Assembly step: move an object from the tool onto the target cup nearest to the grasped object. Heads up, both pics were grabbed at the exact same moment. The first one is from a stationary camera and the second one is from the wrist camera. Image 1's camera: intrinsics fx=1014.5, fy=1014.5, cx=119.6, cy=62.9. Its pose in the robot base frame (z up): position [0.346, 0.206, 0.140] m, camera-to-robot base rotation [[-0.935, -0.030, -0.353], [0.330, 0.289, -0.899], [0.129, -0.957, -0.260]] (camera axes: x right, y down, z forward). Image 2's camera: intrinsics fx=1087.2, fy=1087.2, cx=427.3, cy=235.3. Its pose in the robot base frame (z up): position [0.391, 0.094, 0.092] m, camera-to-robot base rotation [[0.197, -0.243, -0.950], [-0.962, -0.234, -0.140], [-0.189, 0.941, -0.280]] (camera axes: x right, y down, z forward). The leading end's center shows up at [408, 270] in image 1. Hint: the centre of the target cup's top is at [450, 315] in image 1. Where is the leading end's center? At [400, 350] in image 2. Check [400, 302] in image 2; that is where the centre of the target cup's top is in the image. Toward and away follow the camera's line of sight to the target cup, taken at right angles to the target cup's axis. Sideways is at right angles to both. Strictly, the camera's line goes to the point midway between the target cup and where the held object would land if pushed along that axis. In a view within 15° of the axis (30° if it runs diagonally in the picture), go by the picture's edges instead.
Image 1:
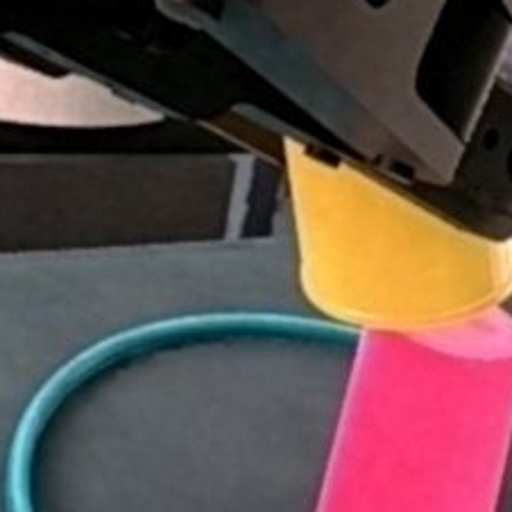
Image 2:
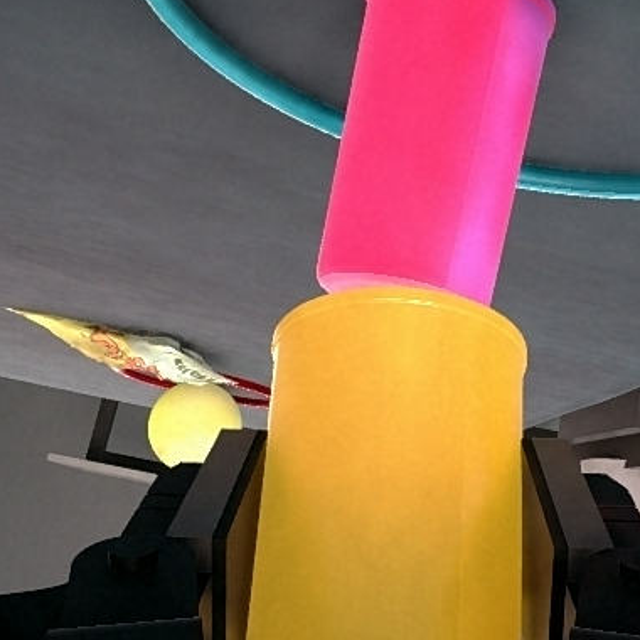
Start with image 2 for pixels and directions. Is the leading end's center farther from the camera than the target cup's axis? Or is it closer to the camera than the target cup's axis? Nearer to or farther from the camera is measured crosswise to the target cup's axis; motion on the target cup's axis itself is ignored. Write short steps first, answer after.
Image 2: leading end at [400, 350], target cup at [400, 302]
Image 1: leading end at [408, 270], target cup at [450, 315]
Let g be the gap along the axis, d the offset away from image 2's camera, and s the offset to the right in image 2
s ≈ 1.4 mm
In image 2 it looks 6.9 mm out along the axis: 0.98 g + 0.22 d = 6.9
In image 1 it looks -8.5 mm across the axis (right is positive): 0.63 d - 0.77 s = -8.5
Solving: g = 9.7 mm, d = -11.8 mm
Answer: closer
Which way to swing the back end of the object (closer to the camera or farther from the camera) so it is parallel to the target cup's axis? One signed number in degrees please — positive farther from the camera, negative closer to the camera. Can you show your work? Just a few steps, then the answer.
If it were straight, the object would be seen about 80° from end-on
It's seen about 63° from end-on
Its back end leans 80 - 63 = 17° closer to the camera, so its leading end points farther from the camera
Answer: 17
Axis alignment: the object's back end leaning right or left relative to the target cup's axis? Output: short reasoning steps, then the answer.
Leading end at [400, 350]
30 mm back along its center line: [388, 553]
If it were straight, that would be at [357, 559]
The difference has a component of 27.7 px right
At about 7.36 px/mm, that's 27.7 / 7.36 = 3.8 mm
Its back end leans asin(3.8 / 30) = 7° that way, so its leading end points left
Answer: right
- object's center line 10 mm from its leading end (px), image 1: [401, 220]
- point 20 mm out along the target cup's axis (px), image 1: [473, 215]
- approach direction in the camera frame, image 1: [-0.13, 0.96, 0.26]
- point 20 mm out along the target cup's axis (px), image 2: [375, 426]
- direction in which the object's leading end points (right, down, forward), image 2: [0.04, -0.83, 0.55]
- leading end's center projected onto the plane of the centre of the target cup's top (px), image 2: [412, 287]
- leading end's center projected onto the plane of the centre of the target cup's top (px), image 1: [397, 319]
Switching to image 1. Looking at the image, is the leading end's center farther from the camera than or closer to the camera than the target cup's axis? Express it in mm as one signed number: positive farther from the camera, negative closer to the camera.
-8.0
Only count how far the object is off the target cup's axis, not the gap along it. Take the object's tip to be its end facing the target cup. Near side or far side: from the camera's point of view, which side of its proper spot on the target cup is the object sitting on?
Near side
